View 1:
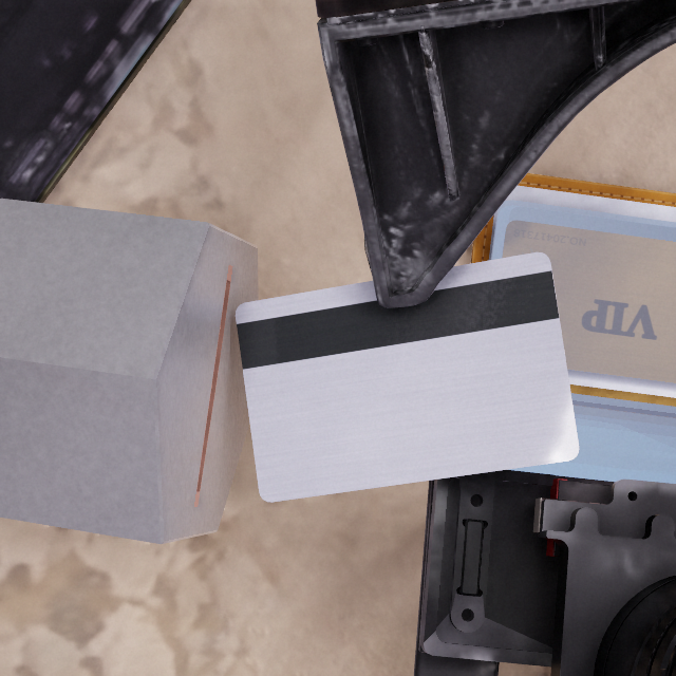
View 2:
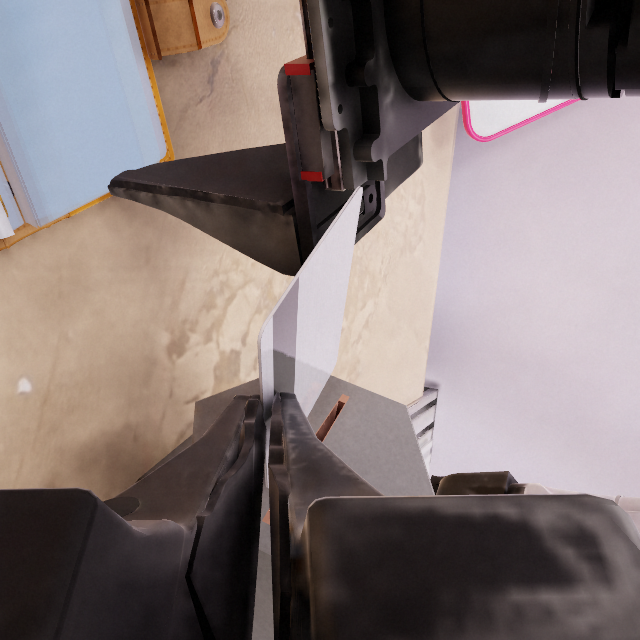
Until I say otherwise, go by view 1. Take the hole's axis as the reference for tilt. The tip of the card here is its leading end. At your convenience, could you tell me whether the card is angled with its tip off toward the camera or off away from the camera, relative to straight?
Away

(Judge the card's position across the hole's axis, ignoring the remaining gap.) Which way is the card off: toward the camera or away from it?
Away from the camera, 5.5 mm.

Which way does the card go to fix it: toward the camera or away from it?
Toward the camera, 5.5 mm.

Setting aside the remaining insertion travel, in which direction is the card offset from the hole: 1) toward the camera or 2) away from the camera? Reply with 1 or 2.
2

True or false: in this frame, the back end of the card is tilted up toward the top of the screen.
True

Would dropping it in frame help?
No

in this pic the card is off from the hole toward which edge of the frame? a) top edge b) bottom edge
b

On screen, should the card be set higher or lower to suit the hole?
higher
